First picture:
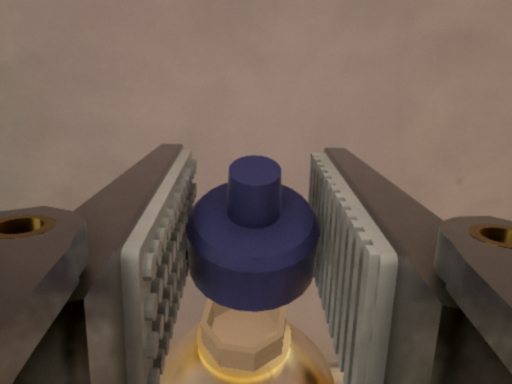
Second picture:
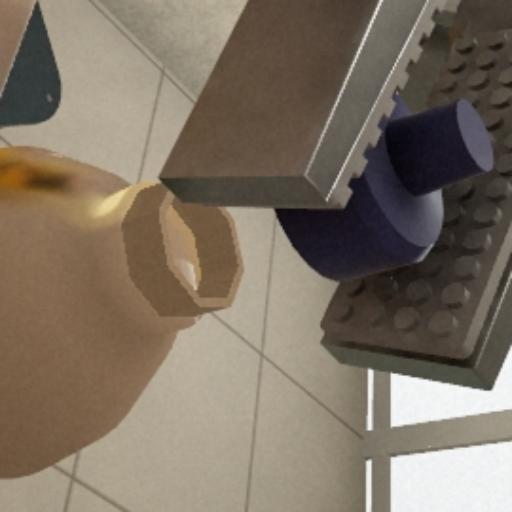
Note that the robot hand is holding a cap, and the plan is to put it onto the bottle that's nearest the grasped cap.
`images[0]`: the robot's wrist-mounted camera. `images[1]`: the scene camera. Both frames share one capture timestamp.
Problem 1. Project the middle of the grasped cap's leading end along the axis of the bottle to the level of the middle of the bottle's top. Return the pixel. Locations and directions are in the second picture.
(199, 225)
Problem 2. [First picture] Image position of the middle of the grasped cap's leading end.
(252, 260)
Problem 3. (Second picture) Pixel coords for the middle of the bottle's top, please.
(202, 241)
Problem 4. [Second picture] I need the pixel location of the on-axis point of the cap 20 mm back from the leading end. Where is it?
(459, 140)
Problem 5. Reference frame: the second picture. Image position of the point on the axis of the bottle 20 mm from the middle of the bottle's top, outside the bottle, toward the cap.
(324, 203)
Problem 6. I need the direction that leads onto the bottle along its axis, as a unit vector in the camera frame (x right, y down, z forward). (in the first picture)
[-0.02, 0.79, 0.62]
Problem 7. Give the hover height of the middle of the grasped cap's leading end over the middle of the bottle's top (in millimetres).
19.5 mm
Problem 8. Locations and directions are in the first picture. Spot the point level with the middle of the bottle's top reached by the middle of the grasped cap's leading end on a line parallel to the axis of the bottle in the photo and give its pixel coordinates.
(251, 322)
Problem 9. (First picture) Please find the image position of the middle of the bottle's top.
(244, 315)
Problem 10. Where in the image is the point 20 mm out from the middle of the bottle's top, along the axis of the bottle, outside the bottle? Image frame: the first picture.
(244, 252)
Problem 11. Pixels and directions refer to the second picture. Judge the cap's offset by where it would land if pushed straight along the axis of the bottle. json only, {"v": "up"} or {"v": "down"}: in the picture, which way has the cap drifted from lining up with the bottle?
{"v": "up"}
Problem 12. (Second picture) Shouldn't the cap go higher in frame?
No
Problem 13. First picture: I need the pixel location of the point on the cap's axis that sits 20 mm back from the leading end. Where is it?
(254, 179)
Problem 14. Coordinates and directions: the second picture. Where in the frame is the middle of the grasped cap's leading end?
(316, 187)
